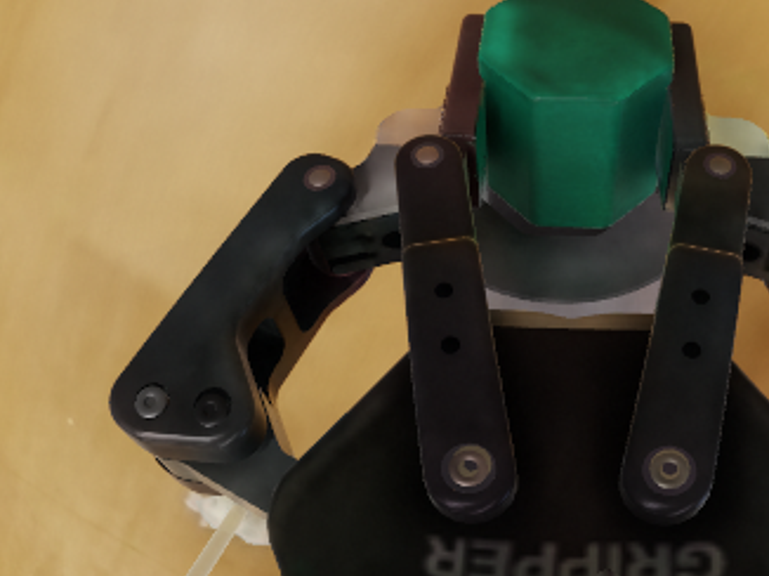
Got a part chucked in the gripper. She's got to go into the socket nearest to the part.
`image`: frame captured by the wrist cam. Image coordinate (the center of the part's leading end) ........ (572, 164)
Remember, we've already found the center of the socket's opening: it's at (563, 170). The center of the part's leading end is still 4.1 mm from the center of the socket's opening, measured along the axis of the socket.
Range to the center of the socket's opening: 19.1 cm
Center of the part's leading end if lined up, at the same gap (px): (563, 158)
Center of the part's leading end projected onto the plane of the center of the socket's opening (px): (572, 176)
